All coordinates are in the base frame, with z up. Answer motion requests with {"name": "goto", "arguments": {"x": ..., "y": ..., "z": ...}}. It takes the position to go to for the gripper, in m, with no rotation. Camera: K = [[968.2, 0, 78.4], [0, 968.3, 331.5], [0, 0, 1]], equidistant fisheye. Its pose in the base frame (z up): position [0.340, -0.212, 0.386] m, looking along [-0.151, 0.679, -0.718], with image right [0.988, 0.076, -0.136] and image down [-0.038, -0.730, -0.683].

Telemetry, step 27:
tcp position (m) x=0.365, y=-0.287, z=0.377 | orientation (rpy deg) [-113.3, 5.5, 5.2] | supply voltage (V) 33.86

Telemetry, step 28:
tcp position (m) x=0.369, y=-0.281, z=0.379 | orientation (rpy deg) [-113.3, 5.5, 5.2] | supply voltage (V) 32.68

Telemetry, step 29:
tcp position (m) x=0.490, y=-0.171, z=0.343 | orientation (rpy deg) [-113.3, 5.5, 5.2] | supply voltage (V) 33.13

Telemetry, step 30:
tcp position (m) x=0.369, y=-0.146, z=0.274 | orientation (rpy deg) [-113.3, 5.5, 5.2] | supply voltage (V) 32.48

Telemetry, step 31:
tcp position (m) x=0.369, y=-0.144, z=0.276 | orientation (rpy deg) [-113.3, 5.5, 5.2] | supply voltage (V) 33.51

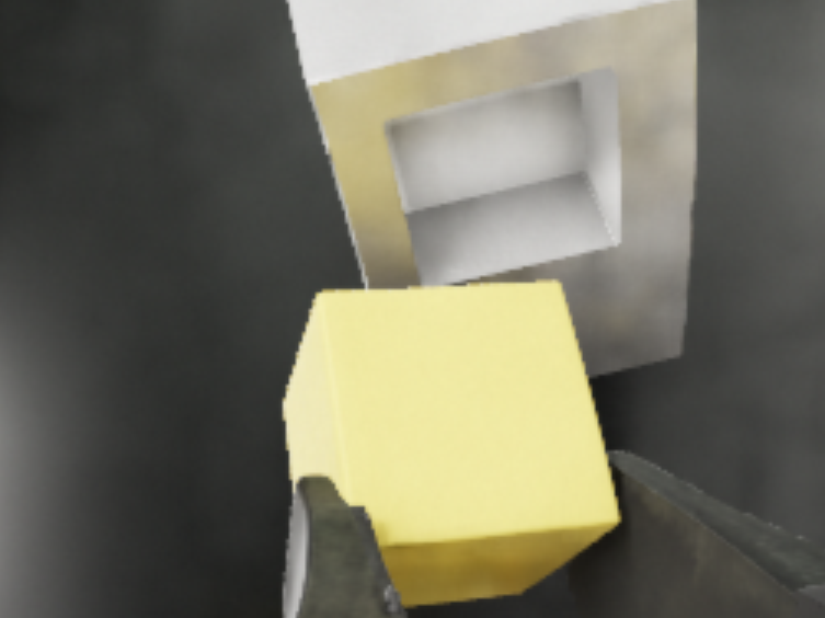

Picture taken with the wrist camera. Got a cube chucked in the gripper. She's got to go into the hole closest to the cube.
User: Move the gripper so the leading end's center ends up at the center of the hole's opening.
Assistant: {"name": "goto", "arguments": {"x": 0.389, "y": -0.118, "z": 0.284}}
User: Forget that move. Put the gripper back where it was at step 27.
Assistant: {"name": "goto", "arguments": {"x": 0.365, "y": -0.287, "z": 0.377}}
